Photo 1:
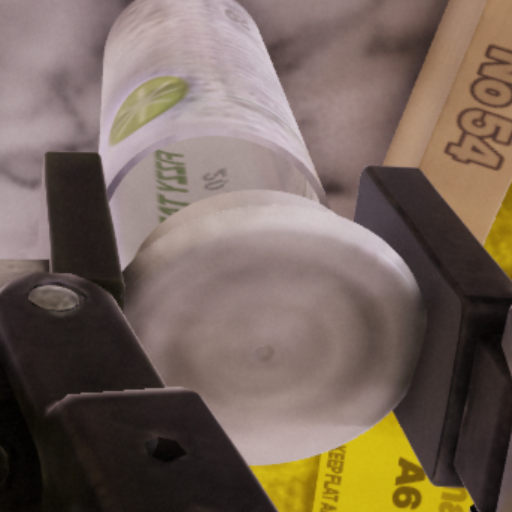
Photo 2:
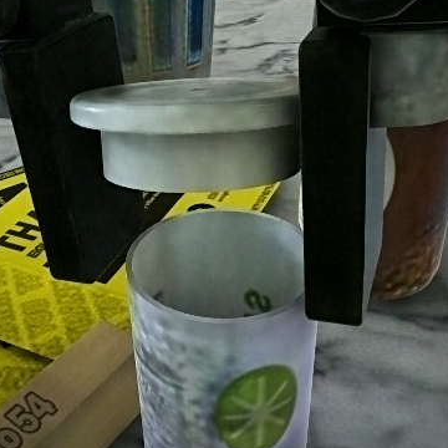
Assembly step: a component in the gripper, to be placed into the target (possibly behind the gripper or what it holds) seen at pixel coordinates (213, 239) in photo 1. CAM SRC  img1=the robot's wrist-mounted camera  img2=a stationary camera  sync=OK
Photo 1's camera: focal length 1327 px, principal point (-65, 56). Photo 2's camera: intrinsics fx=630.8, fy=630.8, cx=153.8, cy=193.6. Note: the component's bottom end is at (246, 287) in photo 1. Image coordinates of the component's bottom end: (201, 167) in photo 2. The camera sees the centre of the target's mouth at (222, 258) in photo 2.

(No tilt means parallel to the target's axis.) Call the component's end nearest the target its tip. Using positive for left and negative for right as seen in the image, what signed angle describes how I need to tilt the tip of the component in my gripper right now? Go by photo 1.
-2°
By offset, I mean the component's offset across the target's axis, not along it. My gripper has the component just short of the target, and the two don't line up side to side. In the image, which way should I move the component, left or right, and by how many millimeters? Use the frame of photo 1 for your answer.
Left, 3 mm
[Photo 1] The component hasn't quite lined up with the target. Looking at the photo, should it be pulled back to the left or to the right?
It should be pulled back to the left.
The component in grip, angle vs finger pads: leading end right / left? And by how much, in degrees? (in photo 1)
0°
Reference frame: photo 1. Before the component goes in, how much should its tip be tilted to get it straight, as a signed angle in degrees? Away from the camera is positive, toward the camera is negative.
+14°
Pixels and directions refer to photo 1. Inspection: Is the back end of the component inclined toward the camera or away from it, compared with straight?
The back end is inclined 14° away from the camera.
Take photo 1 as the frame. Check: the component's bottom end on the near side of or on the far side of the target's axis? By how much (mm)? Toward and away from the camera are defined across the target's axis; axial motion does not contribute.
near side, 1 mm
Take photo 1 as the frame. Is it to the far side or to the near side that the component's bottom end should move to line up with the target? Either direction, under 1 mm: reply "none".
none
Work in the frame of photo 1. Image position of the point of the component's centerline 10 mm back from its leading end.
(261, 347)
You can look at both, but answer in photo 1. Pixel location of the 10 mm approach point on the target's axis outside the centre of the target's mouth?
(218, 273)
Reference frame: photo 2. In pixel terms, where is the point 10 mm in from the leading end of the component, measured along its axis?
(198, 95)
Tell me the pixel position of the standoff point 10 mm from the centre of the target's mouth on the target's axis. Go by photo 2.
(222, 202)
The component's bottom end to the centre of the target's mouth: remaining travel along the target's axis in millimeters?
16 mm
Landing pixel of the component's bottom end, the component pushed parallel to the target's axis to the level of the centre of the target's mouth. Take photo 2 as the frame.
(203, 259)
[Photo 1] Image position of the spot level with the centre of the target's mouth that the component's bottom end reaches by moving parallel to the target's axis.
(235, 231)
